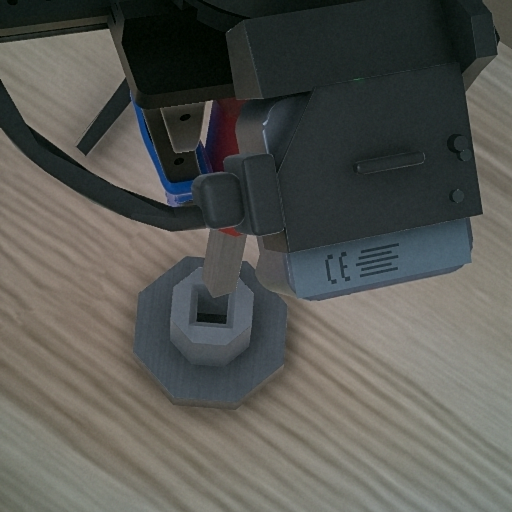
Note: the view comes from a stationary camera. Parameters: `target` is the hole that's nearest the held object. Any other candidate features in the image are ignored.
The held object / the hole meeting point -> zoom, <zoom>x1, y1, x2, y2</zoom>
<zoom>120, 180, 320, 380</zoom>
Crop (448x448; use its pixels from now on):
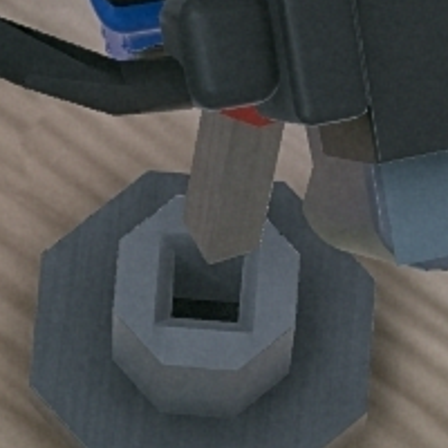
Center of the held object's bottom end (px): (219, 241)
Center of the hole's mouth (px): (206, 282)
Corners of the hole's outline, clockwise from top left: (165, 236), (255, 243), (249, 329), (157, 321)
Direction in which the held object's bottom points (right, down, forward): [-0.13, 0.63, 0.77]
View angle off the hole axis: 20°
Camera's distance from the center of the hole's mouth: 56.6 cm
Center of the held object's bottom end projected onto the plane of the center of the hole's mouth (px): (213, 315)
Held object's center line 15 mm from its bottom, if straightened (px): (222, 199)
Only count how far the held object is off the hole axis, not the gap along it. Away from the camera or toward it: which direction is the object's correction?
Away from the camera.
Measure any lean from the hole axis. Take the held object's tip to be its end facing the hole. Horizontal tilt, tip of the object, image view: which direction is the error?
Left
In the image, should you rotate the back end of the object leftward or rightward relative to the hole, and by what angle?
Leftward, 4°
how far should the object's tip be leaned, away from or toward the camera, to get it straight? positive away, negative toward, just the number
+18°
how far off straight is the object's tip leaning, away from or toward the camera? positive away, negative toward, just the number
-18°
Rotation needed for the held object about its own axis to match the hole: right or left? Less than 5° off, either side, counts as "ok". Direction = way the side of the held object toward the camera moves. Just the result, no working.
Left
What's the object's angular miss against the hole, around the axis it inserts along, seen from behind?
29 degrees counterclockwise
